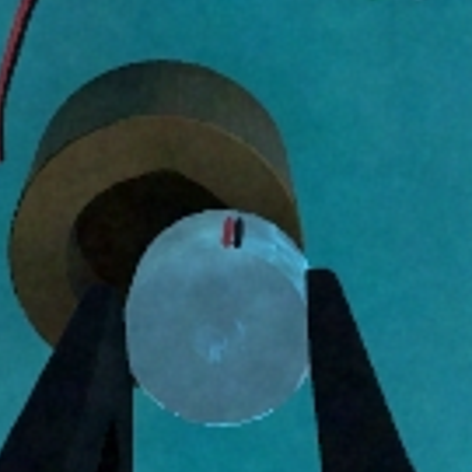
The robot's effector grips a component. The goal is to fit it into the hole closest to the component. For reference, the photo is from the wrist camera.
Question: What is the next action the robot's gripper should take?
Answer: Swing the component's tail end 4° to the right and 6° away from the viewer, pivoting on its leading end. Move the component 0.0090 m to the left and 0.0028 m toward the viewer. Then push it straight in.

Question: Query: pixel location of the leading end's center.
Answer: (223, 298)

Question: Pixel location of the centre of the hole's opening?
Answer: (156, 256)

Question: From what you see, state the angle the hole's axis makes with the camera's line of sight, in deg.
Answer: 26

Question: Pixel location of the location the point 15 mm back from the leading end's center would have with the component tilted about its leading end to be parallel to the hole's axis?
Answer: (226, 358)

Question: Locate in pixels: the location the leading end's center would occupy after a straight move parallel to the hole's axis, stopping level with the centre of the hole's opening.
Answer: (222, 276)
